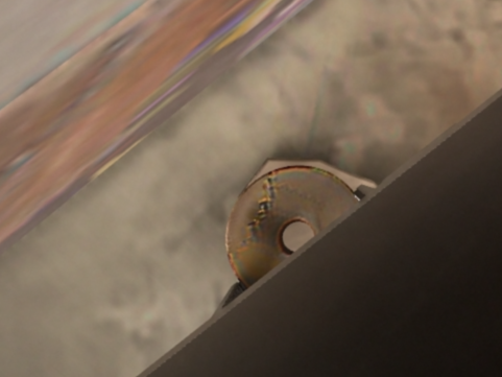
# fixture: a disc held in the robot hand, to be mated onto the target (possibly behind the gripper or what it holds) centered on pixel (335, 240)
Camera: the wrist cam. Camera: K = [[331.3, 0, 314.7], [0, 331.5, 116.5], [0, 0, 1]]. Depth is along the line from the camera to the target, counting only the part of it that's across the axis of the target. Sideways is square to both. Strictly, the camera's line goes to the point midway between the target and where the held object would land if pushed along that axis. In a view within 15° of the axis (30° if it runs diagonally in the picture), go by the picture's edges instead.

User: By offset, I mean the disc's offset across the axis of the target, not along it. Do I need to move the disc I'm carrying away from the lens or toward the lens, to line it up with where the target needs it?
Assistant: I need to move it away from the lens.

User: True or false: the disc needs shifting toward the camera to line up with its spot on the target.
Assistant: False

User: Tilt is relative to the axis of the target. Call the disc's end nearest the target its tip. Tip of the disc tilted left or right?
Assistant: Right

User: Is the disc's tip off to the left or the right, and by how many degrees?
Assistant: The right, 6°

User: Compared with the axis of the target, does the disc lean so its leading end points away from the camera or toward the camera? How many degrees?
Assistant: away, 5°

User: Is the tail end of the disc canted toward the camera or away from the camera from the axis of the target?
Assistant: toward

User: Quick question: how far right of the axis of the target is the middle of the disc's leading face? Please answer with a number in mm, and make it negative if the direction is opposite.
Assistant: -16.3

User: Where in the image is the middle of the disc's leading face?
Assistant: [298, 236]

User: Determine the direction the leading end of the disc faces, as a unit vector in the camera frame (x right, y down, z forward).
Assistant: [-0.09, 0.01, 1.00]

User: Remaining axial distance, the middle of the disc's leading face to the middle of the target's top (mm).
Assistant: 37.6 mm

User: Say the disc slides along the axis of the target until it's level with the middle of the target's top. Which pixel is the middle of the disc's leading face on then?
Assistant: [288, 213]

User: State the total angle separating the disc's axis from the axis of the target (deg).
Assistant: 7°
